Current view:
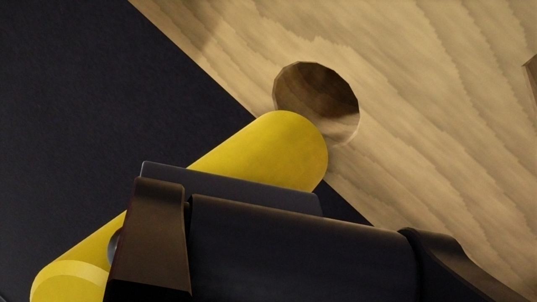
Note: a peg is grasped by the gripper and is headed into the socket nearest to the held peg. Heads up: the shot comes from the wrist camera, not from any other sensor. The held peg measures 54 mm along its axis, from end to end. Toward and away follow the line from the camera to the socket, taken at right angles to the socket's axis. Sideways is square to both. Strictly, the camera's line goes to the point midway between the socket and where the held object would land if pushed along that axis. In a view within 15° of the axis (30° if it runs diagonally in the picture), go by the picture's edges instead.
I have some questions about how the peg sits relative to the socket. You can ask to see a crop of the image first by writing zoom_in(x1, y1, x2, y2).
zoom_in(210, 10, 430, 230)
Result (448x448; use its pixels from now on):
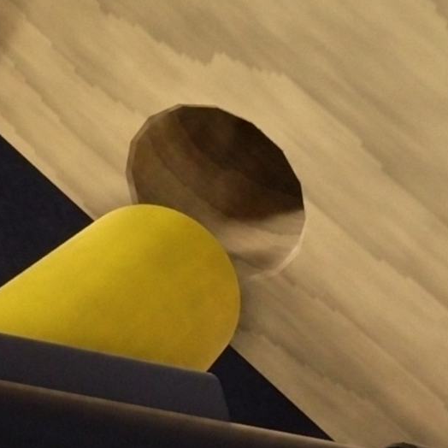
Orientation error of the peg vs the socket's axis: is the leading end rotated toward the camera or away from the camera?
away
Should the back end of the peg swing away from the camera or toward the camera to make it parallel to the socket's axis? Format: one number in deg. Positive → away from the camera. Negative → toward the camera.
16.7
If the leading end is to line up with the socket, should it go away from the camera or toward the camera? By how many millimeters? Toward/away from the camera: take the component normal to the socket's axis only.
8.5 mm toward
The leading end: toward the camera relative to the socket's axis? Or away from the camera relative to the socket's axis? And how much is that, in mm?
8.5 mm away
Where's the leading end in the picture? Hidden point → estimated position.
(157, 288)
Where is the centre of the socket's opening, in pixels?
(214, 196)
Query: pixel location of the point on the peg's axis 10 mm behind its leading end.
(112, 330)
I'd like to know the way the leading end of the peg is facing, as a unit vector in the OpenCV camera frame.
[0.38, -0.33, 0.86]
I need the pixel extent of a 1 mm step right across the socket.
11.9
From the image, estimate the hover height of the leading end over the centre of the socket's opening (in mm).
4.2
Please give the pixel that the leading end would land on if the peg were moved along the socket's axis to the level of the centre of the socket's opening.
(179, 263)
